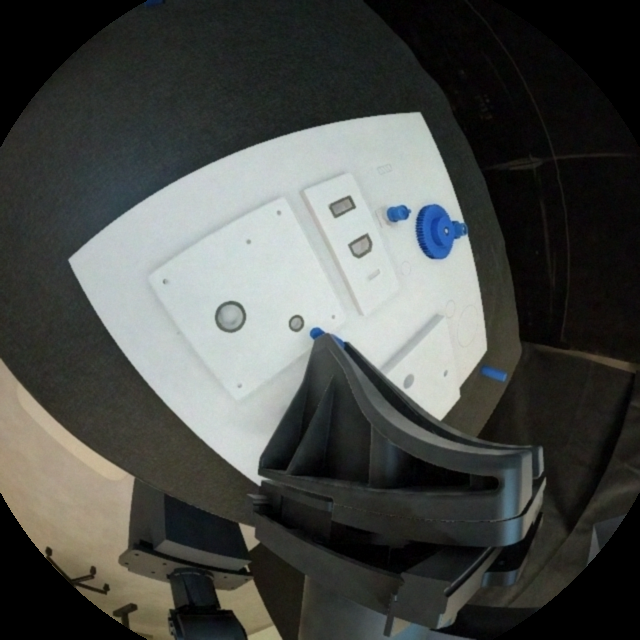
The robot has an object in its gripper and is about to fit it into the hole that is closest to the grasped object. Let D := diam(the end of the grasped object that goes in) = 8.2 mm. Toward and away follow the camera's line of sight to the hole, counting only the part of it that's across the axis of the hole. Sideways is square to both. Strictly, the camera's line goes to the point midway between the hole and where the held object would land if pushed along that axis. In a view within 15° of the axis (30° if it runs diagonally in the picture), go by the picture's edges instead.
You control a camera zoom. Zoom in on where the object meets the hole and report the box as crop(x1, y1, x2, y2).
crop(270, 280, 370, 380)
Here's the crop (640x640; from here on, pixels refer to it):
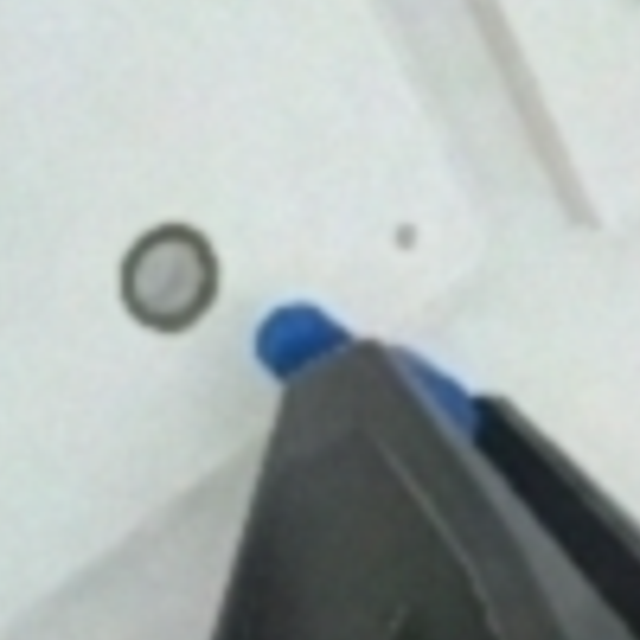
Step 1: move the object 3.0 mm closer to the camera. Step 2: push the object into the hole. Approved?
Not yet. Tilt the object's rear end 7° up in the image, pivoting on its leading end. Then make that move, and push it straight in.
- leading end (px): (291, 338)
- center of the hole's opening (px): (170, 278)
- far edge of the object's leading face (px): (322, 354)
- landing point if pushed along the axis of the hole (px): (191, 287)
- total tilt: 7°
